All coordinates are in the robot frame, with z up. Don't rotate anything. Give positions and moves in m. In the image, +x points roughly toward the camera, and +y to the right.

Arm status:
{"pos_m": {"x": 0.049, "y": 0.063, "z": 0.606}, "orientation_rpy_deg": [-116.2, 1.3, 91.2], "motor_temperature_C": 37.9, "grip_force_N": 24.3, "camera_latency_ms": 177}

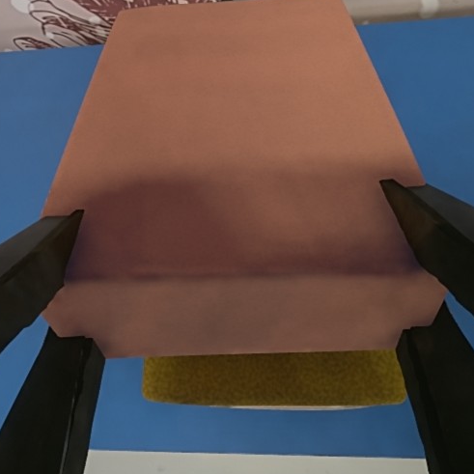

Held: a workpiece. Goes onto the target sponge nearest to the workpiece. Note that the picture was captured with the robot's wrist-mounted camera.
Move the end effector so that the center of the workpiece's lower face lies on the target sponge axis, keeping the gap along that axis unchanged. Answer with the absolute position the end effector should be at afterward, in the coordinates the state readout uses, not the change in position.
{"x": 0.049, "y": 0.069, "z": 0.606}

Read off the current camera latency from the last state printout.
177 ms
